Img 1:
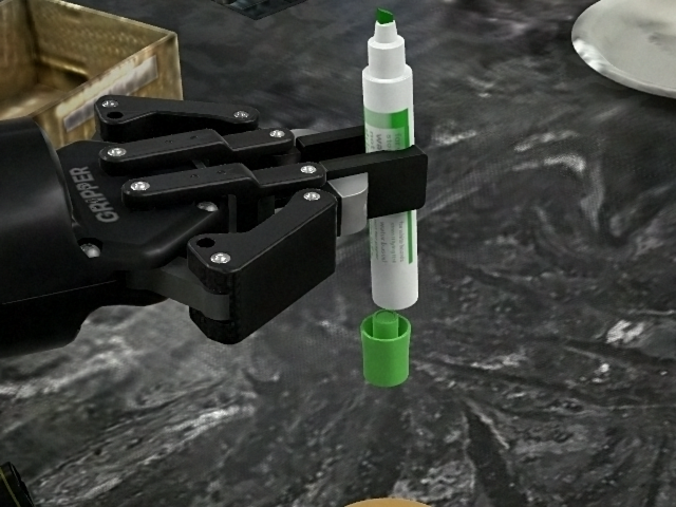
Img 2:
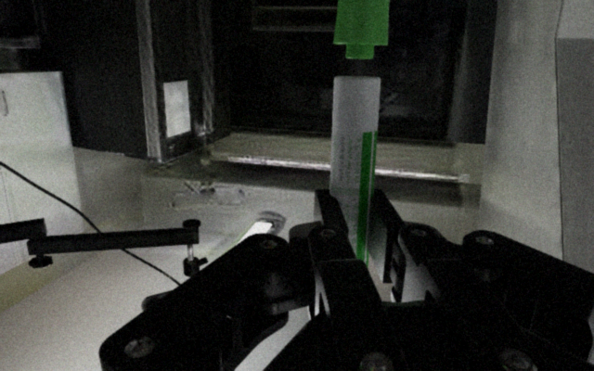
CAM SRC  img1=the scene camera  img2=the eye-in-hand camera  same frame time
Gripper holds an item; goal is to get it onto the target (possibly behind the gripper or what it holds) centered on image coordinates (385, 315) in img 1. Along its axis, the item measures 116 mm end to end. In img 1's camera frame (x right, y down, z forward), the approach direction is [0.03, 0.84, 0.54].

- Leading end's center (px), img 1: (395, 297)
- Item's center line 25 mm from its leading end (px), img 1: (393, 240)
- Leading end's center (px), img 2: (357, 76)
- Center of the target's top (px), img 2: (359, 58)
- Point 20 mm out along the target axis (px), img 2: (355, 116)
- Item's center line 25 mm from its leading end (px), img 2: (353, 144)
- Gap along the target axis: 0.006 m
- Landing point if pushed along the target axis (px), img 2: (358, 58)
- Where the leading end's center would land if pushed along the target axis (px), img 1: (395, 311)
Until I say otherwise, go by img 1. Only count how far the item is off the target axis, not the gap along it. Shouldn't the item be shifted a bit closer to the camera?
Yes
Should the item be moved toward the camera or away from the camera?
toward the camera
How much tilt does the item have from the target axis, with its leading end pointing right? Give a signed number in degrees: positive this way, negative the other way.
1
